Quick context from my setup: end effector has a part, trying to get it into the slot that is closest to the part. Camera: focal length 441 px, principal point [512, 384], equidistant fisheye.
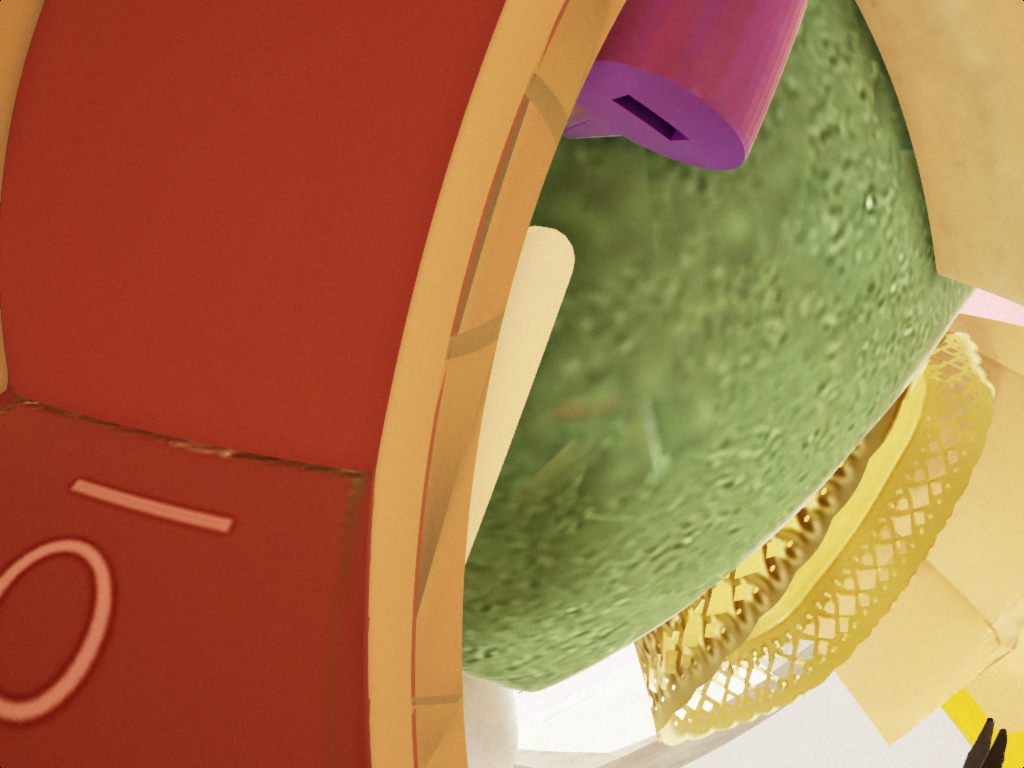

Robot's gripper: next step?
Tilt the part's rear end 6.6° to the left, pivoting on its leading end. Turn it 3.5° anticlockwise, as seen from its rear end. Shift the part 4 mm to the right and 1 mm nearer to the camera. Then guide it straight in.
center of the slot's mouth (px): [651, 118]
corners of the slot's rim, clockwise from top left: [611, 99], [628, 94], [689, 139], [670, 140]
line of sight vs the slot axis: 68.4°
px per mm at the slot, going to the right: 11.7
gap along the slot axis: 13 mm
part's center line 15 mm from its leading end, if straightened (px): [478, 379]
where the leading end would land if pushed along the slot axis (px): [613, 102]
